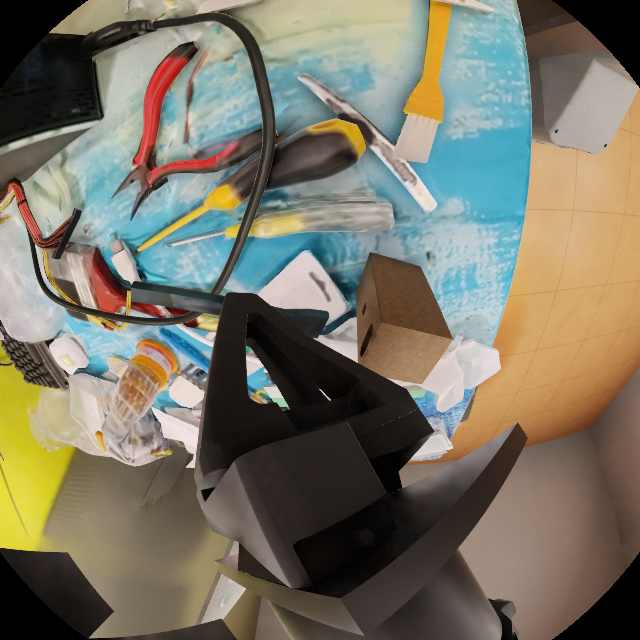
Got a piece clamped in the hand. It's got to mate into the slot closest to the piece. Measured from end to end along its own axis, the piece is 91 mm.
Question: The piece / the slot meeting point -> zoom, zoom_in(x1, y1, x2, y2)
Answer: zoom_in(270, 270, 420, 420)
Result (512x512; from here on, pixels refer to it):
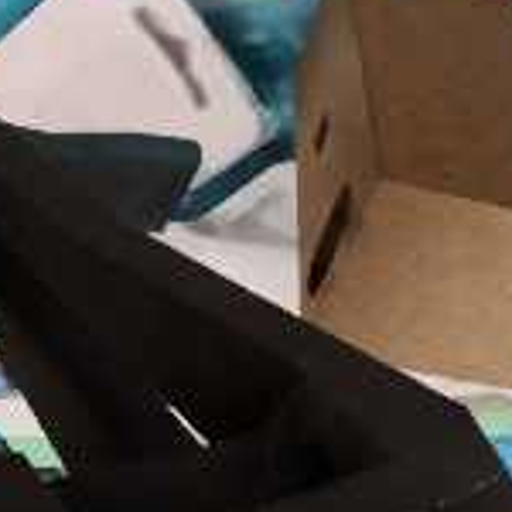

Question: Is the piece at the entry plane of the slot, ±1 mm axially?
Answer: No

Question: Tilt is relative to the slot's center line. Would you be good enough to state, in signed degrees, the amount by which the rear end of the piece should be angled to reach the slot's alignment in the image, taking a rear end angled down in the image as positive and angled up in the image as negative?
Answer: -3°

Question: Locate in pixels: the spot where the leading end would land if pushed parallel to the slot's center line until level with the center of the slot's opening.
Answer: (336, 223)

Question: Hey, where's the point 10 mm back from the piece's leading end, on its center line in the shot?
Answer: (117, 178)

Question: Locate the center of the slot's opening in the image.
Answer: (328, 242)

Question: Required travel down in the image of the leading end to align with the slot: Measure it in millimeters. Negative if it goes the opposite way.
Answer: 3.2

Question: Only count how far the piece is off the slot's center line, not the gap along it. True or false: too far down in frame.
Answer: False

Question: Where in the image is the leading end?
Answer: (178, 187)

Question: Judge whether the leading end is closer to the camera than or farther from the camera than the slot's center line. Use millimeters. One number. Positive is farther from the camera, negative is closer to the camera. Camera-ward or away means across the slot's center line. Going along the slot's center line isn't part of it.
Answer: -2.4

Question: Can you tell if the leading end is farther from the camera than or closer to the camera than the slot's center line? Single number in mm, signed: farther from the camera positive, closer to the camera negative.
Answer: -2.4

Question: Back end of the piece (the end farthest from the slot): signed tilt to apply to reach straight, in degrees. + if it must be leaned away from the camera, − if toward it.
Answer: 24°

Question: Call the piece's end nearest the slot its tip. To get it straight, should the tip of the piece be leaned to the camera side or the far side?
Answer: Lean it 24° to the camera side.

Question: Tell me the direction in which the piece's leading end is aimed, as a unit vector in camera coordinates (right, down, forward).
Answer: [0.87, 0.15, 0.47]
